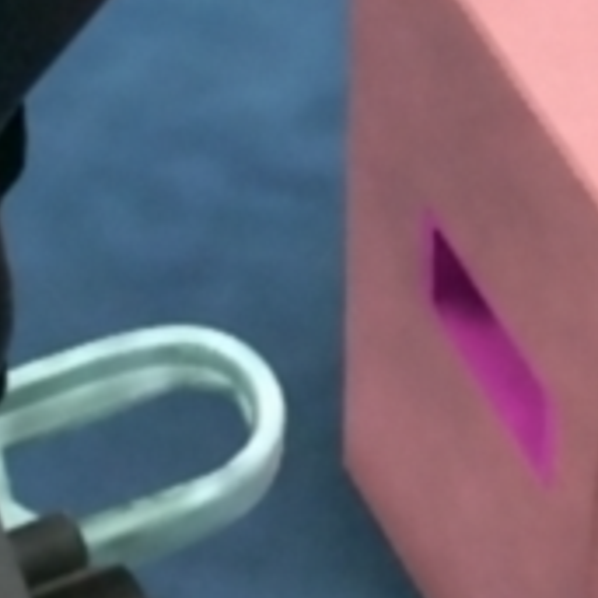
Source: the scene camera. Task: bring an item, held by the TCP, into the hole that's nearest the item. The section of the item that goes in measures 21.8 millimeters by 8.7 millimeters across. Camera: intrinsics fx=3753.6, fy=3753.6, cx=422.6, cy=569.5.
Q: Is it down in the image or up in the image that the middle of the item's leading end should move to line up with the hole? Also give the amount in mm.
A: 2.8 mm down
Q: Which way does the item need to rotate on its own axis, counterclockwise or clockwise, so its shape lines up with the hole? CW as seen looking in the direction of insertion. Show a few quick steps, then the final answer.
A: Across its leading end, its midline runs from (253, 353) to (296, 435)
Matched to the hole, that would run from (253, 359) to (296, 429)
So it's rolled about 12° clockwise
=> Counterclockwise
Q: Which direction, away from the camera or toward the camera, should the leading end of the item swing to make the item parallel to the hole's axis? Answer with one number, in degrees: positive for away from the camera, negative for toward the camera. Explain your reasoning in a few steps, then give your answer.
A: Leading end at (275, 394)
20 mm back along its center line: (92, 463)
If it were straight, that would be at (91, 459)
The difference has a component of 0.4 px away from the camera
At about 2.13 px/mm, that's 0.4 / 2.13 = 0.2 mm
Its back end leans asin(0.2 / 20) = 1° that way, so its leading end points toward the camera
=> 1
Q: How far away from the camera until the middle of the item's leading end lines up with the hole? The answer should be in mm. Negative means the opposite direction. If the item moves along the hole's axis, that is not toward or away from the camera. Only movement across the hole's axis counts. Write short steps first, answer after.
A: Leading end at (275, 394), hole at (487, 348)
Gap along the axis ≈ 21.0 mm
Pushed straight in, it lands at (462, 327)
Its miss has a component of 16.6 px away from the camera
Scale that way ≈ 3.09 px/mm
Offset = 16.6 / 3.09 = 5.4 mm
=> -5.4
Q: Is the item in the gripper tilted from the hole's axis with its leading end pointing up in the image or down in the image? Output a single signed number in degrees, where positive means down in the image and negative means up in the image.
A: -1
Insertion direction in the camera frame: [0.90, -0.34, 0.28]
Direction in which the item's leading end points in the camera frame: [0.89, -0.36, 0.27]
